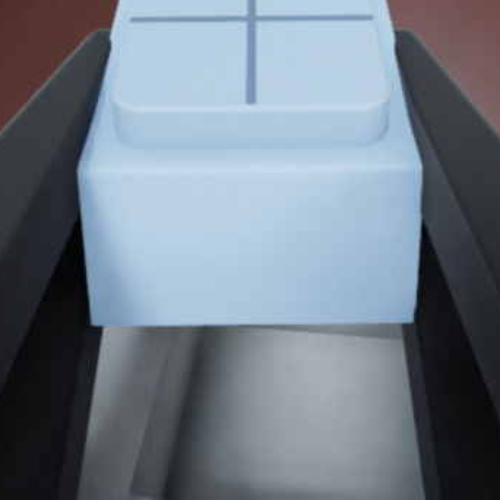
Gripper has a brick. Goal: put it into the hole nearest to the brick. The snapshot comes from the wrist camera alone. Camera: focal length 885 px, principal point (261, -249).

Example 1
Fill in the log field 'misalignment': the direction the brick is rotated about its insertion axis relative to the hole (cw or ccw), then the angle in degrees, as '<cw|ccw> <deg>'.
ccw 9.1
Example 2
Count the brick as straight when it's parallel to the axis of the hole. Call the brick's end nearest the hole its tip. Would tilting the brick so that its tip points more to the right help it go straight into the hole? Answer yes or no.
yes
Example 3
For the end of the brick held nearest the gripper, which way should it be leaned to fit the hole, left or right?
left
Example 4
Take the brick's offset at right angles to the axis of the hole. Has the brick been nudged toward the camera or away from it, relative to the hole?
Toward it
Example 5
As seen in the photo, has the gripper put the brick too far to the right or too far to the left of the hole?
It has put it too far to the left.
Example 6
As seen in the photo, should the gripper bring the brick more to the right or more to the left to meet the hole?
It should bring it more to the right.
